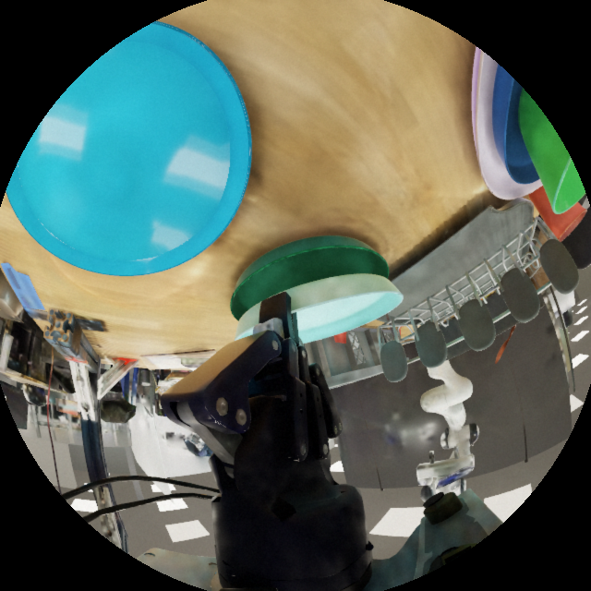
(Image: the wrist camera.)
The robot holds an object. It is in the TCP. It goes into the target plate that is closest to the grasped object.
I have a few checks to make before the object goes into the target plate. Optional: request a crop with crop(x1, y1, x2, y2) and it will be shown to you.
crop(120, 170, 420, 470)
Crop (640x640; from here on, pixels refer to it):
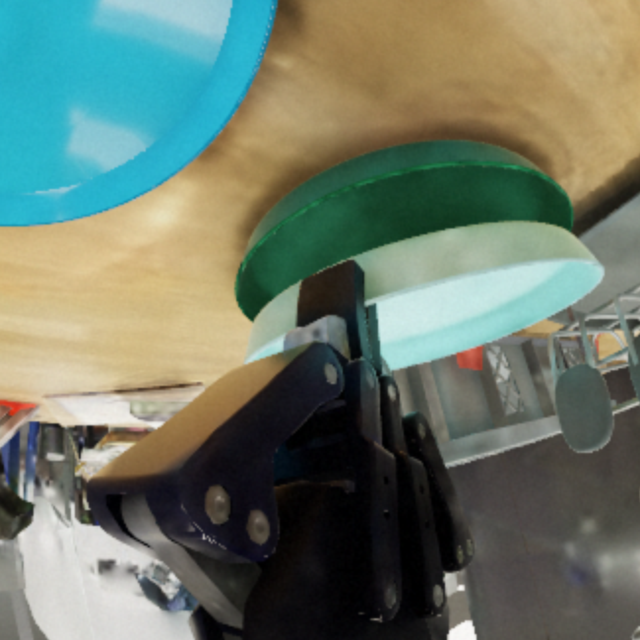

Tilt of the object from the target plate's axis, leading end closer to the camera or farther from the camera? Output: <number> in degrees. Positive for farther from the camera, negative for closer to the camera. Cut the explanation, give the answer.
-7

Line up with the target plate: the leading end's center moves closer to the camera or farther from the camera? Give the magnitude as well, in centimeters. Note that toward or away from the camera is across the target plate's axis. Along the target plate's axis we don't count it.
Unclear from this view: somewhere between 0.30 cm closer and 0.90 cm farther. I'd look again from closer, or from another side.
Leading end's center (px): (417, 298)
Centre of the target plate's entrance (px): (411, 278)
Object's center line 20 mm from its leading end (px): (427, 334)
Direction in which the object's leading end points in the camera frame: [-0.23, -0.91, 0.35]
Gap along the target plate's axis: 1.23 cm
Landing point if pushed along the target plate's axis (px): (411, 277)
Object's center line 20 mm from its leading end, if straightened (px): (427, 333)
